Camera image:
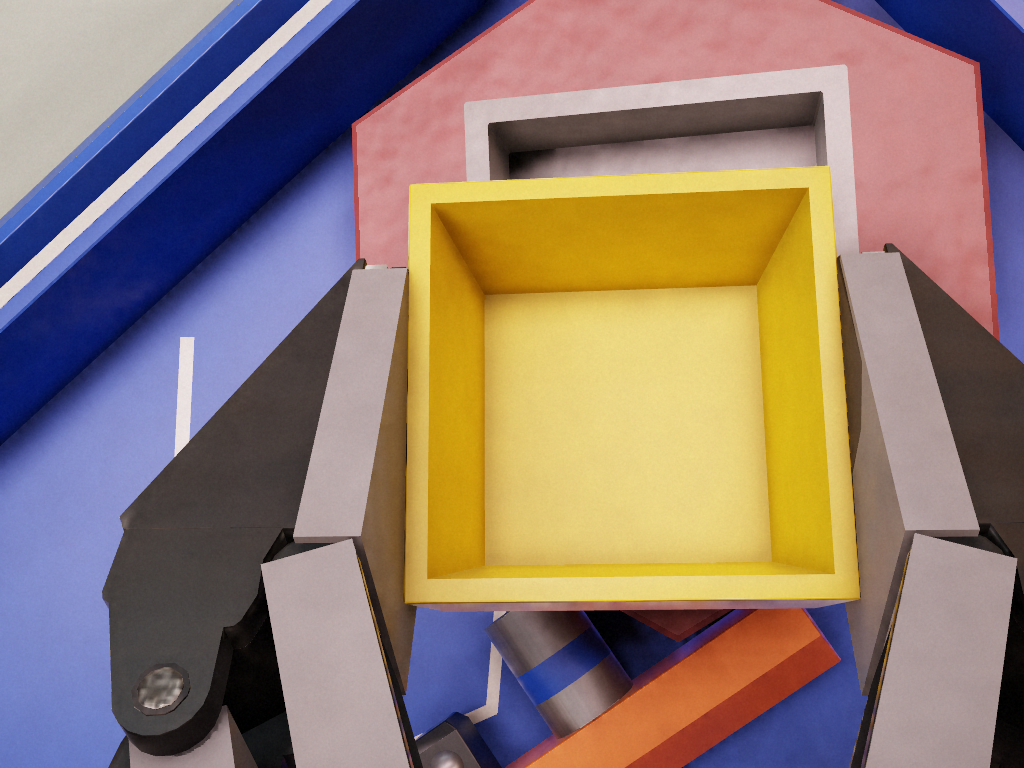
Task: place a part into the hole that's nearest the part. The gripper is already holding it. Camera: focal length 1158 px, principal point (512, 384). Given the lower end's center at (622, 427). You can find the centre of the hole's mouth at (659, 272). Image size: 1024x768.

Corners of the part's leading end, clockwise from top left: (446, 263), (794, 250), (817, 608), (444, 611)
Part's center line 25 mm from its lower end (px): (622, 385)
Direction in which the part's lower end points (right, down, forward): [0.10, 0.22, 0.97]
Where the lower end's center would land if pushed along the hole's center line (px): (632, 431)
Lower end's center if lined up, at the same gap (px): (652, 251)
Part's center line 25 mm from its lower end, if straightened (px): (602, 420)

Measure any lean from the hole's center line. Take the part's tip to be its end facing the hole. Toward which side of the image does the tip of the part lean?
Left

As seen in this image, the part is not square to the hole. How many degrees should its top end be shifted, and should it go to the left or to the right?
5 degrees, to the left

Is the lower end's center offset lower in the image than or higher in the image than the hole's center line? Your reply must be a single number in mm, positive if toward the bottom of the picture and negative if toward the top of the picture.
22.7

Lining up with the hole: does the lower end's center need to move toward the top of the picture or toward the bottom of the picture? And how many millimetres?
Up, 22.7 mm

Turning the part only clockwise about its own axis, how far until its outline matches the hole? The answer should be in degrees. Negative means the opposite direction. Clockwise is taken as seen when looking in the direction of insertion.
-1

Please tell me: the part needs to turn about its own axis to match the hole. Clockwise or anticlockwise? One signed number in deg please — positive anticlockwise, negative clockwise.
1

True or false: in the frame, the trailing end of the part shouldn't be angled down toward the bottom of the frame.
False

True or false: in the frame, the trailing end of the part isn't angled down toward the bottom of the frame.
True
